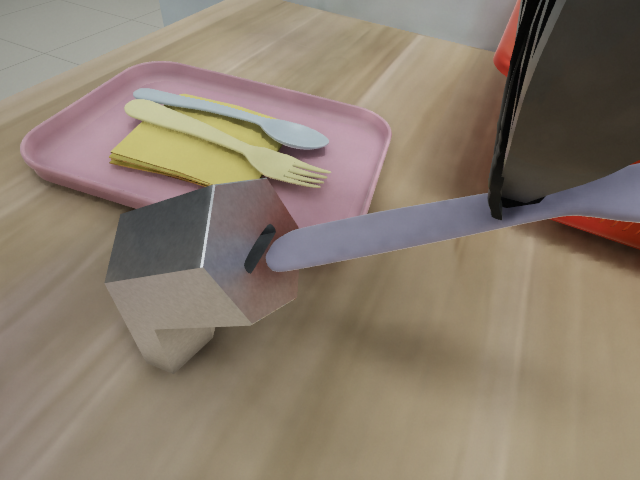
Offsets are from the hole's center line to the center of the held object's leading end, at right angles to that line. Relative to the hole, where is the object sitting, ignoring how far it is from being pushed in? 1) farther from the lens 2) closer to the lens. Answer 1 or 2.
1

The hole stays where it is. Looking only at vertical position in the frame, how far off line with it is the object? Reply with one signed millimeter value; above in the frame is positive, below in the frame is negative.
-2 mm

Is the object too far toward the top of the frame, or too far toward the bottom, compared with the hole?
Too far toward the bottom

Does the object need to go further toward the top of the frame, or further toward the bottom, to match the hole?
Further toward the top
